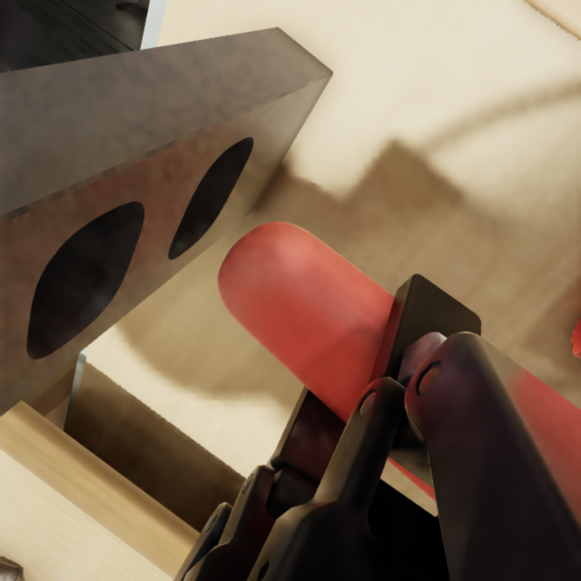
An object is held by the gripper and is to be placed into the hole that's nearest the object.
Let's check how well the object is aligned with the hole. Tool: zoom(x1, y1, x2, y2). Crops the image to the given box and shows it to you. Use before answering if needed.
zoom(100, 50, 460, 410)
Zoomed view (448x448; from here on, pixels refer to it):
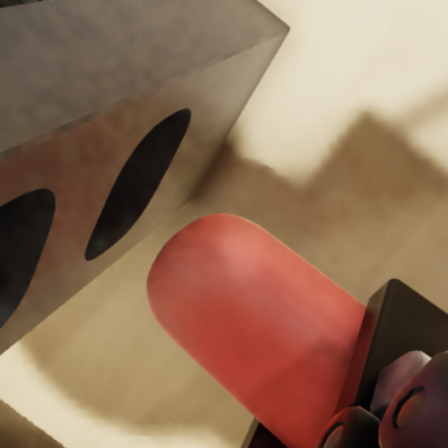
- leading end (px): [167, 244]
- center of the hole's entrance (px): [136, 189]
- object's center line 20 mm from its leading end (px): [235, 303]
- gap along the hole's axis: 10.9 mm
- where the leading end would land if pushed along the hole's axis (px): [129, 214]
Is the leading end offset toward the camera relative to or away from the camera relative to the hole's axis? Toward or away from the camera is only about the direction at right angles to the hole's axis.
away
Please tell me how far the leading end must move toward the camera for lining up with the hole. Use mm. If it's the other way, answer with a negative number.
8.5
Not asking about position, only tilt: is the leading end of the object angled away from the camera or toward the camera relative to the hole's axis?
away
